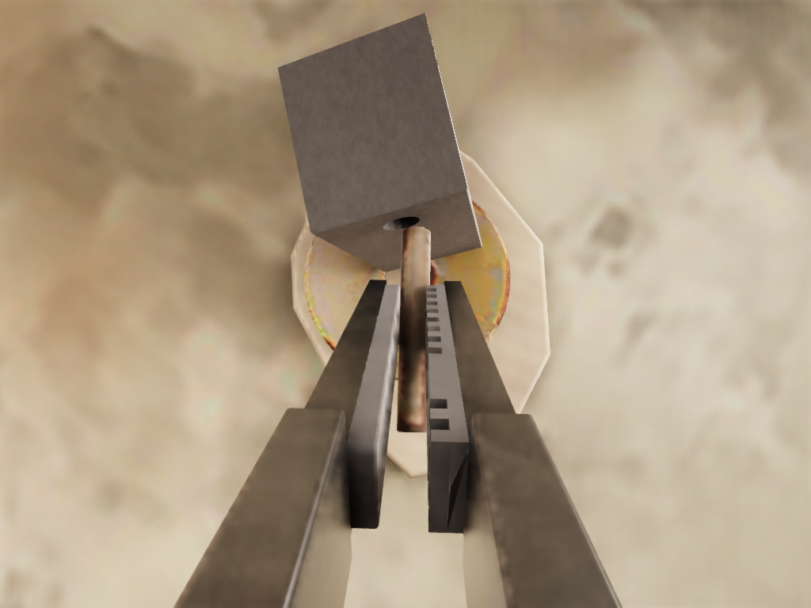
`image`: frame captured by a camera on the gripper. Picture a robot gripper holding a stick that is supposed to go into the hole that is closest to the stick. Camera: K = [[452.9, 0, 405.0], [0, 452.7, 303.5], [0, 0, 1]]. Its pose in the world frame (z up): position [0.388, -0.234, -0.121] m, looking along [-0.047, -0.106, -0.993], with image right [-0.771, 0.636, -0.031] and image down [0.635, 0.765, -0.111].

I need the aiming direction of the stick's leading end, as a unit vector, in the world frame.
[-0.64, -0.75, -0.14]
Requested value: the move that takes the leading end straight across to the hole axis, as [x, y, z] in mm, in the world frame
[2.4, -1.3, -2.9]
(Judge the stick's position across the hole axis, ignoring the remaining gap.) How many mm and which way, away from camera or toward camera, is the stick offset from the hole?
2.8 mm toward the camera.
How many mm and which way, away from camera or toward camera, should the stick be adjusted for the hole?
2.8 mm away from the camera.
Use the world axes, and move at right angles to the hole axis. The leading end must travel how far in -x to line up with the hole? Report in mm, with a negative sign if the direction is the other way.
-2.4
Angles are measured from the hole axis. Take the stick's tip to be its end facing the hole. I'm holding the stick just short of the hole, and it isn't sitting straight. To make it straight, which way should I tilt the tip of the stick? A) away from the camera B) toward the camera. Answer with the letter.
B
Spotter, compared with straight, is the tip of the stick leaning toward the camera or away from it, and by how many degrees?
Away from the camera, 8.8°
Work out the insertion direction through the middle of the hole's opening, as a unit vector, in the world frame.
[-0.46, -0.89, 0.00]
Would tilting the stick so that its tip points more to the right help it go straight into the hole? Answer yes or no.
no
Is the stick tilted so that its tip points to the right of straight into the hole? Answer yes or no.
yes
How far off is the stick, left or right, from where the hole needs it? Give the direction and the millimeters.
2.8 mm right
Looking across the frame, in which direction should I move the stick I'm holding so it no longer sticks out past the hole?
To the left.
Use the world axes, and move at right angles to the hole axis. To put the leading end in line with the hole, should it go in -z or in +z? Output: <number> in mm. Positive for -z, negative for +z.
2.9
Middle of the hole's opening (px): [401, 223]
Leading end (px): [416, 231]
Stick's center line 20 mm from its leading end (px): [414, 318]
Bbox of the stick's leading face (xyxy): [401, 225, 430, 237]
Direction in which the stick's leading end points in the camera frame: [0.02, -0.97, 0.25]
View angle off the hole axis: 73.5°
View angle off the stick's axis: 66.4°
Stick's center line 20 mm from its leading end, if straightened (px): [435, 318]
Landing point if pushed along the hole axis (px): [413, 217]
